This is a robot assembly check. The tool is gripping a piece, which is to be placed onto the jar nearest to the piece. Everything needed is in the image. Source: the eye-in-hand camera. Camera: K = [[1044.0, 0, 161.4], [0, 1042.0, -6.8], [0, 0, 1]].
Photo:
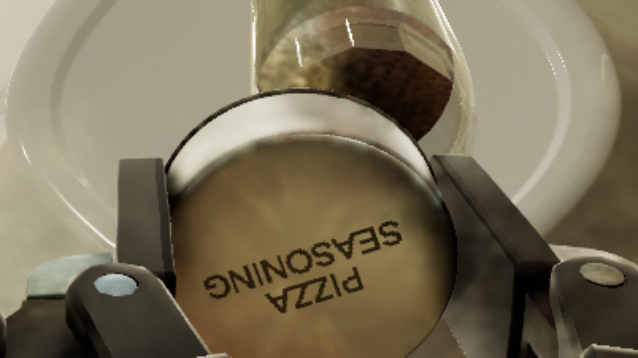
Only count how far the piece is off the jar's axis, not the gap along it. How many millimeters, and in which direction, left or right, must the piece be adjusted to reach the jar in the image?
13 mm, right
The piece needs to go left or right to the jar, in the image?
Right
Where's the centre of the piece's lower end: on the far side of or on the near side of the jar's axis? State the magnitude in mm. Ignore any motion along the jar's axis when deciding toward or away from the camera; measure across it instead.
Far side, 1 mm
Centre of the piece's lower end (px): [295, 218]
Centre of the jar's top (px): [367, 139]
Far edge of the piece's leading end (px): [313, 338]
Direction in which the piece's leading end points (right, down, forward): [0.01, -0.31, 0.95]
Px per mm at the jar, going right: 5.8
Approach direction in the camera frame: [0.09, -0.33, 0.94]
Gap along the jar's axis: 22 mm
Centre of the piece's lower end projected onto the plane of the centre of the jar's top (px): [291, 150]
